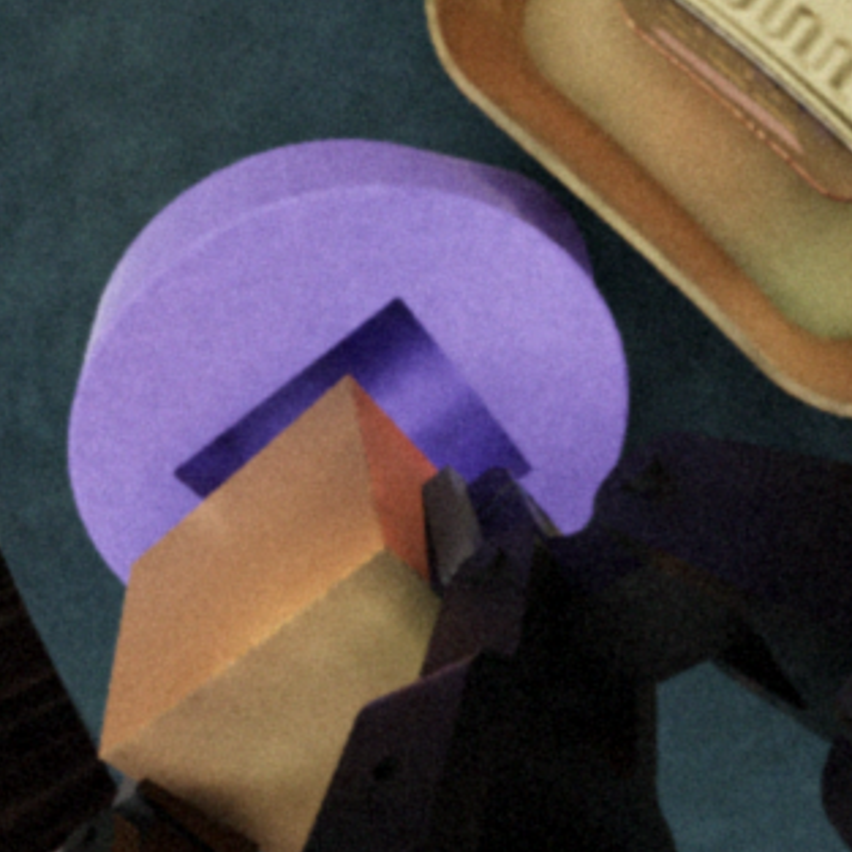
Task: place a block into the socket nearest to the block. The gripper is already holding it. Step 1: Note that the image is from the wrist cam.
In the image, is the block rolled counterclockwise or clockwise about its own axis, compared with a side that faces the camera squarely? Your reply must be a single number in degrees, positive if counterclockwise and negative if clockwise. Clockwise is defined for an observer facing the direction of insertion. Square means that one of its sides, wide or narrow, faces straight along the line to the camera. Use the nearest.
33
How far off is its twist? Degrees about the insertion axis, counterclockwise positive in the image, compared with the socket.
+3
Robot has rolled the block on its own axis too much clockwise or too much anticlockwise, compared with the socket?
anticlockwise
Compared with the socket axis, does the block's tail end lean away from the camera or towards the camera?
towards
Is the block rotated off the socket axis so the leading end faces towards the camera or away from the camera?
away
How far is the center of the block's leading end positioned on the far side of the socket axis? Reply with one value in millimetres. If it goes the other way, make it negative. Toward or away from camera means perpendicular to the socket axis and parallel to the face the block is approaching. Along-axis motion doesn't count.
0.5
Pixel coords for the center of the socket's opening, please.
(362,470)
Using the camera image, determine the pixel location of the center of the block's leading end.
(328,559)
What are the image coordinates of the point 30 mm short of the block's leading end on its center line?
(349,667)
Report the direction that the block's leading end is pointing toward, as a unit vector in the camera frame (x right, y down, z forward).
[-0.08, -0.34, 0.94]
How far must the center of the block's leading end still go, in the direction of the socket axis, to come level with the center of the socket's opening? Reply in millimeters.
22.8 mm
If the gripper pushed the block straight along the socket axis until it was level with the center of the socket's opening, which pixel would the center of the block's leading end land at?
(313,484)
